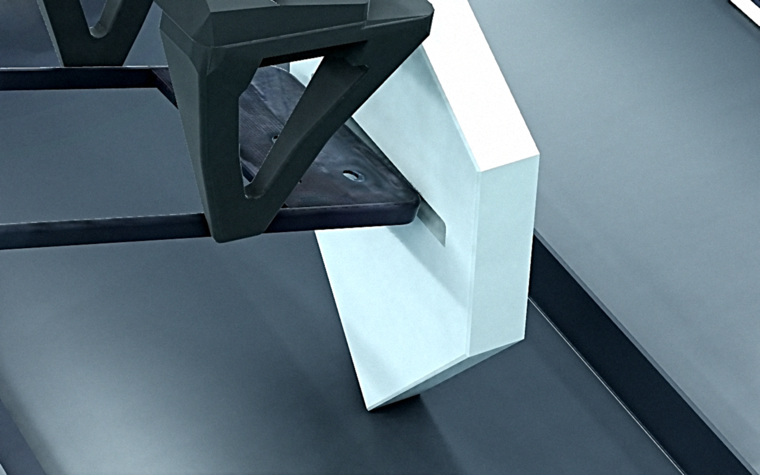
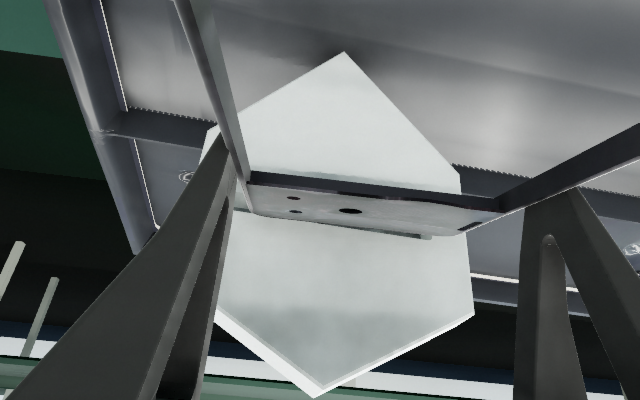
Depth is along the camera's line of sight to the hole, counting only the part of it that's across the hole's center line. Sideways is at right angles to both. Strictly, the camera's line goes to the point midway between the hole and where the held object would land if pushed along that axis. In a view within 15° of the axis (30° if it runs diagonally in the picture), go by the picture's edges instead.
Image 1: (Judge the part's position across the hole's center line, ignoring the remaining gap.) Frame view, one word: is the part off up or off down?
up
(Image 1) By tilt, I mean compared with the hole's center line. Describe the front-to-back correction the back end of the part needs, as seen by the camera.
Leaning away from the camera
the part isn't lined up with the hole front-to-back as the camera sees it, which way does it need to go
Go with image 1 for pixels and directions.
forward, toward the camera
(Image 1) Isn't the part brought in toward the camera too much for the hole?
No
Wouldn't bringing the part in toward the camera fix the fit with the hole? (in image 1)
Yes
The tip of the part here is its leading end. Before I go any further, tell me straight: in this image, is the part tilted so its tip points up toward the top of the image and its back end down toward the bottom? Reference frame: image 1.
No
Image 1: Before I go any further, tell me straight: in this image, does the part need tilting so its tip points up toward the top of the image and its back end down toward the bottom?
Yes
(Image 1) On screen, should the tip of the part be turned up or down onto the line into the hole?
up
